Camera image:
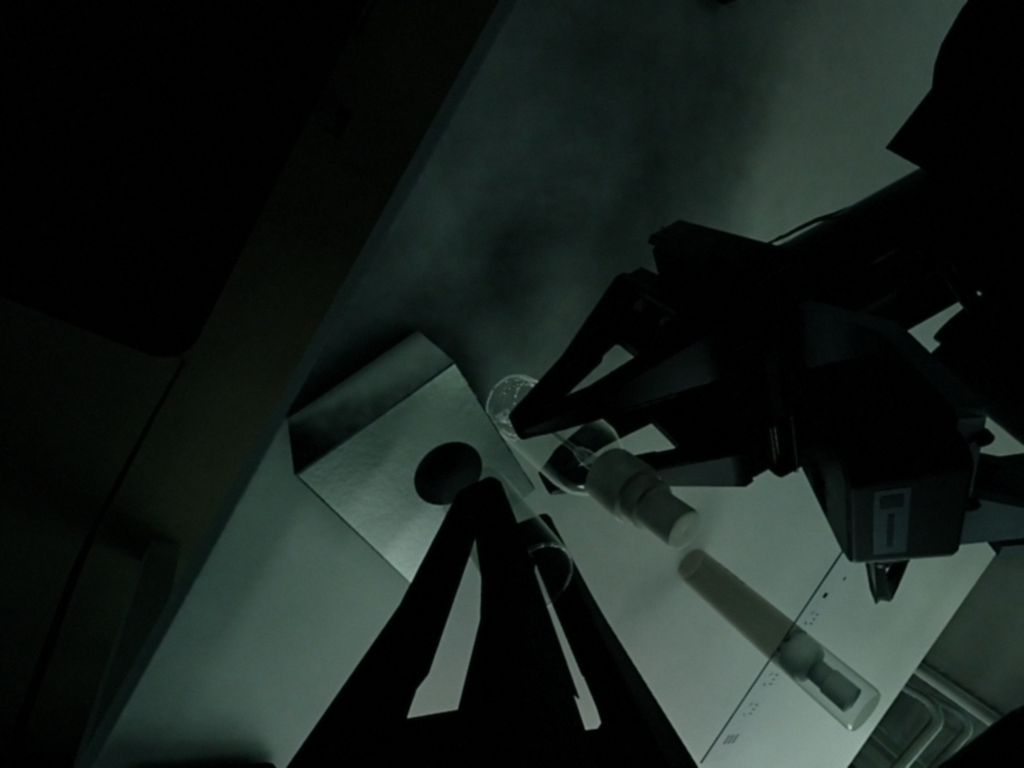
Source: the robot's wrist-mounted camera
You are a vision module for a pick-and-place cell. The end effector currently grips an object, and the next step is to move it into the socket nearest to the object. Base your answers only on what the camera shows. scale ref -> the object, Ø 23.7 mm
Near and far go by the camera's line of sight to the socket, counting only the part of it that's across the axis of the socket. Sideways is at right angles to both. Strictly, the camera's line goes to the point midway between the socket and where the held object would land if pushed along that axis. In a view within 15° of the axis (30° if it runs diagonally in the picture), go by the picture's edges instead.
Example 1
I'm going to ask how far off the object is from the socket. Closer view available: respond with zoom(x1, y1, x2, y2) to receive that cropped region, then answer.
zoom(360, 400, 530, 570)
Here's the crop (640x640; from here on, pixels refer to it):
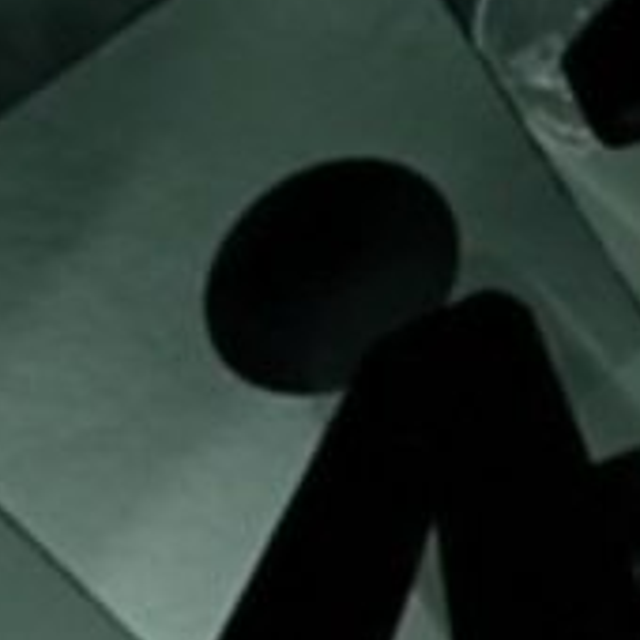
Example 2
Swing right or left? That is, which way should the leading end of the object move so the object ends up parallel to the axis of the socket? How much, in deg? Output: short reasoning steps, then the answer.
Leading end at (440, 373)
10 mm back along its center line: (485, 436)
If it were straight, that would be at (486, 438)
The difference has a component of 0.1 px left
At about 12.2 px/mm, that's 0.1 / 12.2 = 0.0 mm
Its rear end leans asin(0.0 / 10) = 0° that way
=> 0 degrees
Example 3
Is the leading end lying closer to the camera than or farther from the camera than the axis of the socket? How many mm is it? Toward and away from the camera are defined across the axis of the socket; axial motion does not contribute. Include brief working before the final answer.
Leading end at (440, 373), socket at (336, 279)
Gap along the axis ≈ 24.2 mm
Pushed straight in, it lands at (345, 242)
Its miss has a component of 24.8 px closer to the camera
Scale that way ≈ 8.02 px/mm
Offset = 24.8 / 8.02 = 3.1 mm
=> 3.1 mm closer
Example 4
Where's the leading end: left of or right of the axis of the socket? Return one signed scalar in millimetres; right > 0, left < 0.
2.9
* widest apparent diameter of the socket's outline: 275 px
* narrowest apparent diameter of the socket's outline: 215 px
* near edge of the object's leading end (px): (378, 284)
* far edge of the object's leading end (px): (496, 455)
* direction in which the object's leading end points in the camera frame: [-0.45, -0.32, 0.84]
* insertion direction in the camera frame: [-0.45, -0.34, 0.83]
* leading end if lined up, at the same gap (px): (428, 414)
